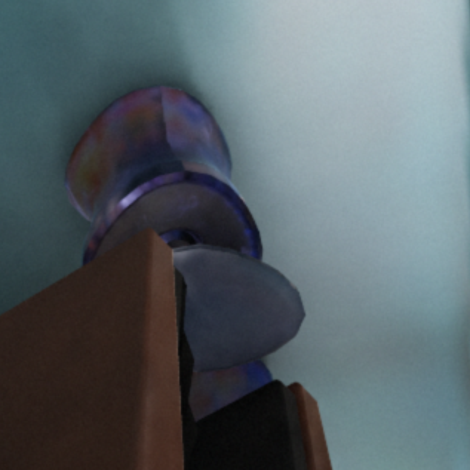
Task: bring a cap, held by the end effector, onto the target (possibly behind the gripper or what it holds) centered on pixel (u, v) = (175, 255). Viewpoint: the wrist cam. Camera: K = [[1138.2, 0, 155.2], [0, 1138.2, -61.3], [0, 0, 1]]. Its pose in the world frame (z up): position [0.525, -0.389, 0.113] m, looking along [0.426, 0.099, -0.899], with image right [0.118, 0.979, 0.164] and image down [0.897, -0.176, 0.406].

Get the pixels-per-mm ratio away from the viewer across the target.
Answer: 6.3
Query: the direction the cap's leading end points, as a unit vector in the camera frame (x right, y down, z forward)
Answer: [0.03, -0.49, 0.87]
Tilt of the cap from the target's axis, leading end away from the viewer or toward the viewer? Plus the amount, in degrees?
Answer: Toward, 2 degrees
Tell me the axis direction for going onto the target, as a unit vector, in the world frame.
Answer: [0.00, 0.00, -1.00]
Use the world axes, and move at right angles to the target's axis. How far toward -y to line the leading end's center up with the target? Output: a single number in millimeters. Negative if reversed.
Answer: 2.8
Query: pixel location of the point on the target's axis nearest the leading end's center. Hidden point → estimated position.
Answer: (190, 310)
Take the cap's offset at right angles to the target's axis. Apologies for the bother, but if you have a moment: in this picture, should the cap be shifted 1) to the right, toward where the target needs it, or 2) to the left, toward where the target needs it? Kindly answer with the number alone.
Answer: 2
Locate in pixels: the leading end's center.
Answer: (214, 306)
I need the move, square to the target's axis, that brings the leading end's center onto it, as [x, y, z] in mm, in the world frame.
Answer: [-0.1, -2.8, 0.0]
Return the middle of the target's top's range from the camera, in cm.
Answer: 14.8 cm
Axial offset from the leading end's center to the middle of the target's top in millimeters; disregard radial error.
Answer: 9.8 mm
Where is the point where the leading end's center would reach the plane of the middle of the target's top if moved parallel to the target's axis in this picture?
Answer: (197, 251)
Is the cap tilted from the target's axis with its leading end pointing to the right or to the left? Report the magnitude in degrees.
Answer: Right, 12 degrees
